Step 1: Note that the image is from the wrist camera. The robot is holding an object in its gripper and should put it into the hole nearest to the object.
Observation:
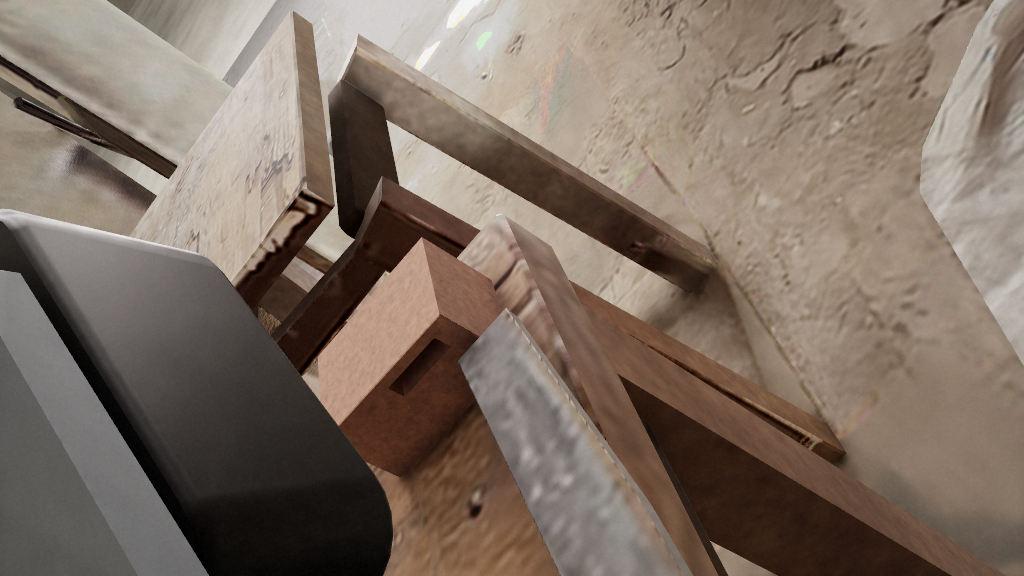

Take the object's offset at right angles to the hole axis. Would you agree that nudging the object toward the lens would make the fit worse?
Yes
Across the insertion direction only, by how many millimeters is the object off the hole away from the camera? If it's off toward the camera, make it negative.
-7.2 mm
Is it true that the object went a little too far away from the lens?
No
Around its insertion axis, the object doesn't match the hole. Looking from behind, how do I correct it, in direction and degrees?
Counter-clockwise by 8°
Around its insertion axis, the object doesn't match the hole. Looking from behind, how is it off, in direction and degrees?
Clockwise by 8°
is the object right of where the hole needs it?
yes
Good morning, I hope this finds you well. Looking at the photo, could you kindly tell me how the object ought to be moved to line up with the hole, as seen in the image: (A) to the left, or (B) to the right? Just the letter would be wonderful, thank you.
A
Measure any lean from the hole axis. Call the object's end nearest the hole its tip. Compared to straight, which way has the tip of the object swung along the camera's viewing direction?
Away from the camera
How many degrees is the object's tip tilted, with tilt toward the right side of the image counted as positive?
-7°
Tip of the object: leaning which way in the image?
Left
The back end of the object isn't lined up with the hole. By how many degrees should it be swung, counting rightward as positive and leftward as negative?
-7°
